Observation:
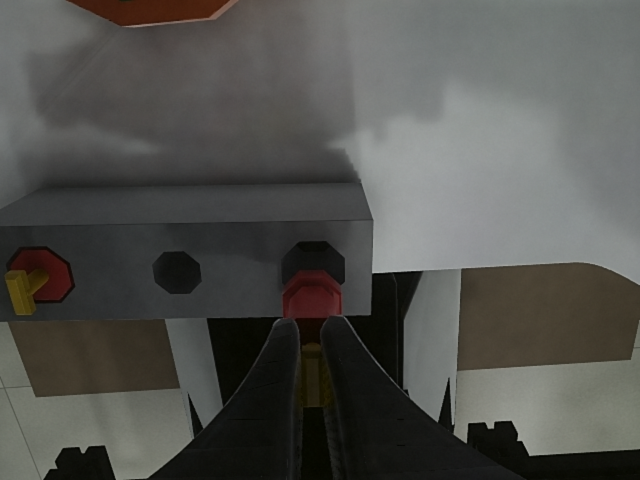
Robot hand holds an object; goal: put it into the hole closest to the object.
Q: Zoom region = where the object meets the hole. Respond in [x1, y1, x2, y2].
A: [130, 130, 480, 480]
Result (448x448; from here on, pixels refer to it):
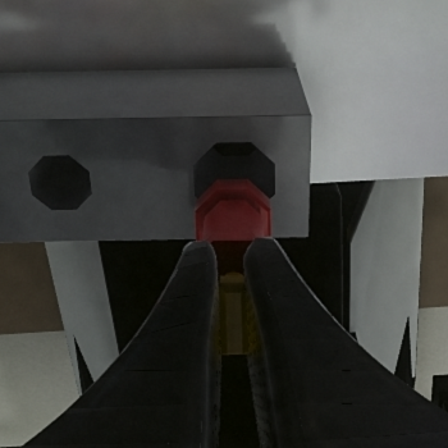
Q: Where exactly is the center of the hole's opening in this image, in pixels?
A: [234, 180]
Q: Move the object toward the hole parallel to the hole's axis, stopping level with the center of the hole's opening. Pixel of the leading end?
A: [233, 206]
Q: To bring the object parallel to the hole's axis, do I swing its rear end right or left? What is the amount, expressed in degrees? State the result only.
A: 0°
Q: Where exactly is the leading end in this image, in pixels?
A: [233, 212]
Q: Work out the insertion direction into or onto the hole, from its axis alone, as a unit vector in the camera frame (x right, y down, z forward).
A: [-0.01, -0.38, 0.92]
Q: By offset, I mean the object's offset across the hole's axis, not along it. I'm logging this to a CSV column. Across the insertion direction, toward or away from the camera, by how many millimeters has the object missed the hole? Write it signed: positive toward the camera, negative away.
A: -7.8
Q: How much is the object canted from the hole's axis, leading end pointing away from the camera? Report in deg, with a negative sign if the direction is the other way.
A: 8
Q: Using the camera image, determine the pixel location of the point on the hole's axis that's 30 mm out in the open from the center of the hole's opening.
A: [233, 240]
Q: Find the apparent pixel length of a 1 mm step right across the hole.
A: 3.8
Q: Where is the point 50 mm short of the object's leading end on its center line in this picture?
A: [233, 309]
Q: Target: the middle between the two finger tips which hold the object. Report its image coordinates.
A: [232, 281]
